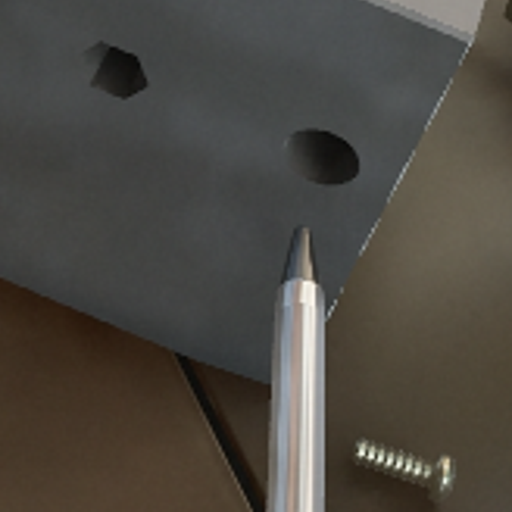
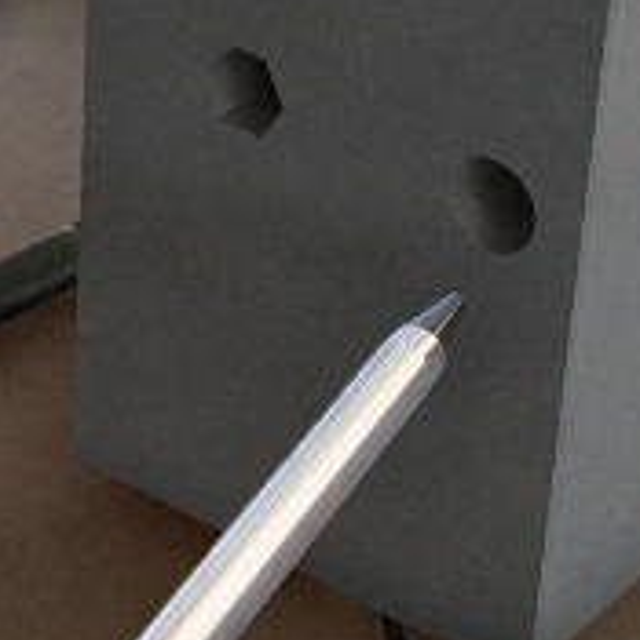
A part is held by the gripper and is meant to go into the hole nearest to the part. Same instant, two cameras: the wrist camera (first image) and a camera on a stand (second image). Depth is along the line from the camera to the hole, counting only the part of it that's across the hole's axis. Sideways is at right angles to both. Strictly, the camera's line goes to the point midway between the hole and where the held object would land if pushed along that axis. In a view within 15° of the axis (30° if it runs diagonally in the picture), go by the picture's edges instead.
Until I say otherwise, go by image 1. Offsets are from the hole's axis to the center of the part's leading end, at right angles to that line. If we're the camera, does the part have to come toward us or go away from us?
toward us
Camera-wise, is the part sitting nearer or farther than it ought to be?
farther
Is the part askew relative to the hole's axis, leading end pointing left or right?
Left
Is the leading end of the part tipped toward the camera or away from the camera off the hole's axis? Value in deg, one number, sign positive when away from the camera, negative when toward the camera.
4
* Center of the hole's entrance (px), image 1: (321,157)
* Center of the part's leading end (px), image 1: (301,229)
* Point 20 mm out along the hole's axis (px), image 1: (253,342)
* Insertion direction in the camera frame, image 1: [0.28, -0.61, 0.74]
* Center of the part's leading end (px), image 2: (456,301)
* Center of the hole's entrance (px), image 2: (490,205)
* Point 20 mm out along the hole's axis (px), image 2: (295,343)
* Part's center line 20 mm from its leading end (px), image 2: (335,454)
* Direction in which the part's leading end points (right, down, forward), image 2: [0.24, -0.45, 0.86]
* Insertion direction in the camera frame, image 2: [0.48, -0.44, 0.76]
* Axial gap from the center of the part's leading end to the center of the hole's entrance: 4.2 mm
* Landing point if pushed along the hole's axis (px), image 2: (494,273)
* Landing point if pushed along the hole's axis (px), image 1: (314,194)
